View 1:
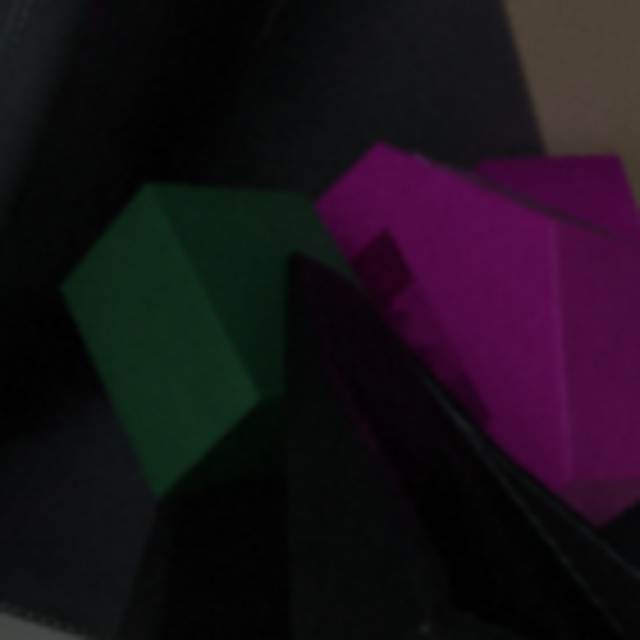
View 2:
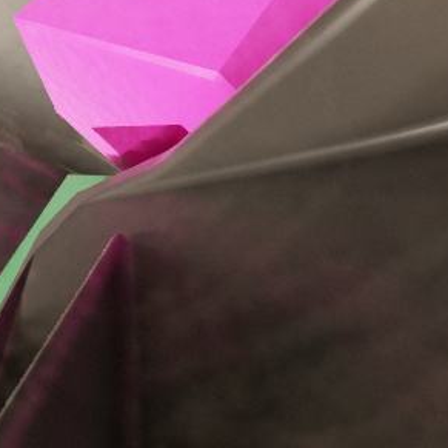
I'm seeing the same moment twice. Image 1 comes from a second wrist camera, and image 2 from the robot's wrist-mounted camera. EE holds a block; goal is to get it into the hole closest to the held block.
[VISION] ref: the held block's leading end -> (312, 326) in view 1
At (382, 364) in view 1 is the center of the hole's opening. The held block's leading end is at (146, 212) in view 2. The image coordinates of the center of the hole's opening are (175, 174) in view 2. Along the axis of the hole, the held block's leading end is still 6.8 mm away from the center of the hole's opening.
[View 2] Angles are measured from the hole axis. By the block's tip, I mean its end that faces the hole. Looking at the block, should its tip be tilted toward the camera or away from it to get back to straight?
toward
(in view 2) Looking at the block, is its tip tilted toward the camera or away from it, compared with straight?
away
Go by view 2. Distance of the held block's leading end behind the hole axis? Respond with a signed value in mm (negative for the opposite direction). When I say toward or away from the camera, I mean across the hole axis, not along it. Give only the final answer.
12
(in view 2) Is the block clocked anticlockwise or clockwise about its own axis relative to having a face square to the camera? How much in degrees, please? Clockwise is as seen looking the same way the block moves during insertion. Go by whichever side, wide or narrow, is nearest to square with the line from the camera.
28° clockwise
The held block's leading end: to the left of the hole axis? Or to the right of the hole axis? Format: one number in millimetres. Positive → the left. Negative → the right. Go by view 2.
0
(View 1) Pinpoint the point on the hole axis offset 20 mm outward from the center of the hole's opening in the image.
(304, 357)
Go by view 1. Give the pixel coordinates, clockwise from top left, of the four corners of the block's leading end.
(306, 192), (417, 377), (319, 464), (222, 283)
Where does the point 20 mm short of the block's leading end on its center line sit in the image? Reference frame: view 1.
(229, 332)
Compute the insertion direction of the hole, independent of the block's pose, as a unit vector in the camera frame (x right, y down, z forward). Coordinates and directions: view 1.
[0.62, 0.18, 0.76]
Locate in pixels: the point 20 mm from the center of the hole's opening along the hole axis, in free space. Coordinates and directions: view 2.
(107, 272)
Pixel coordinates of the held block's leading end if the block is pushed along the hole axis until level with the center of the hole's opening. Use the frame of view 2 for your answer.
(166, 185)
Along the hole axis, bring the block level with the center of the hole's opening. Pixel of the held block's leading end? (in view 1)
(338, 329)
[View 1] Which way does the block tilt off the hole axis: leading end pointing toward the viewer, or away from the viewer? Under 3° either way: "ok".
ok
